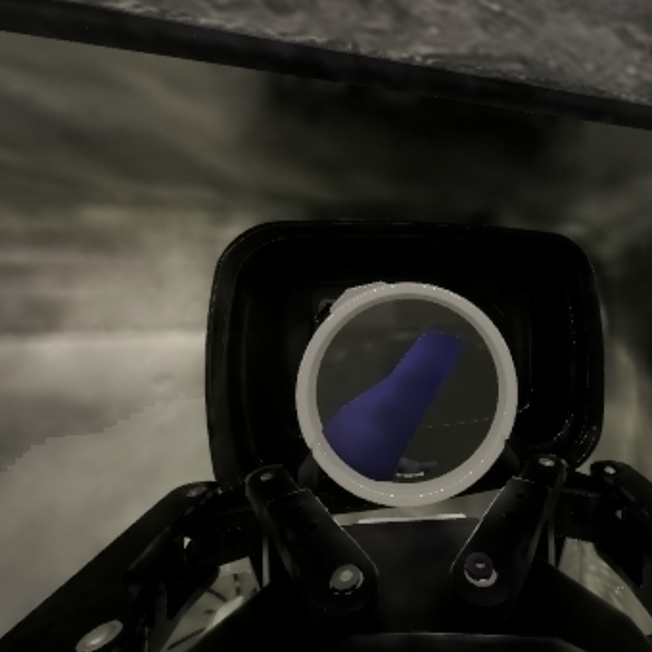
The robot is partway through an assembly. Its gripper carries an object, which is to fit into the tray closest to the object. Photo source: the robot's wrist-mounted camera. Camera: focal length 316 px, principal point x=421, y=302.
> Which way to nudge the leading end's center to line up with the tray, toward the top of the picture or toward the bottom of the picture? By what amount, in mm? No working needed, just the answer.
11.1 mm up
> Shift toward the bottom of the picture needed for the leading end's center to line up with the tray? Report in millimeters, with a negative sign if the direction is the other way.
-11.1
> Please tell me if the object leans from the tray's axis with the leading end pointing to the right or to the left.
right
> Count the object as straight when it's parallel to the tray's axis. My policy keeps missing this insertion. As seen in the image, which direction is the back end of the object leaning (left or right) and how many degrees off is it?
Left, 11 degrees
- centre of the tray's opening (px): x=435, y=358
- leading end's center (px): x=404, y=393
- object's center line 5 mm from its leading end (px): x=404, y=396
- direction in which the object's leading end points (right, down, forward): [-0.04, 0.05, 1.00]
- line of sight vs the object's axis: 13°
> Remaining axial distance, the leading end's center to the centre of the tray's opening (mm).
Can't tell exactly from this far: probably 28 to 47 mm. A closer look would help.
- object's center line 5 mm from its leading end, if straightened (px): x=406, y=395
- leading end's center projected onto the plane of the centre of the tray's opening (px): x=393, y=379
